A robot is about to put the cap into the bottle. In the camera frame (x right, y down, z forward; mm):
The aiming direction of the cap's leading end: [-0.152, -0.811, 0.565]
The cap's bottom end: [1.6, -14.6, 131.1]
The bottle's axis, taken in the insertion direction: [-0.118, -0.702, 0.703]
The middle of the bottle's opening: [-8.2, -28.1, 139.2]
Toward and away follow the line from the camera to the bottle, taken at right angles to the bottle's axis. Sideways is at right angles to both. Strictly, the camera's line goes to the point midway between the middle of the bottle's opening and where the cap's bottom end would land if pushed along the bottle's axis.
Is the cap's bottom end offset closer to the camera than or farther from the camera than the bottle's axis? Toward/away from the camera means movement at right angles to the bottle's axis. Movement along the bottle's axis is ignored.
farther
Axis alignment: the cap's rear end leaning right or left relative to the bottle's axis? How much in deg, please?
1 degree right
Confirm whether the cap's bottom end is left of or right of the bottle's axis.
right
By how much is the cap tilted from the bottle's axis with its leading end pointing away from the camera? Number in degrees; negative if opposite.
-10
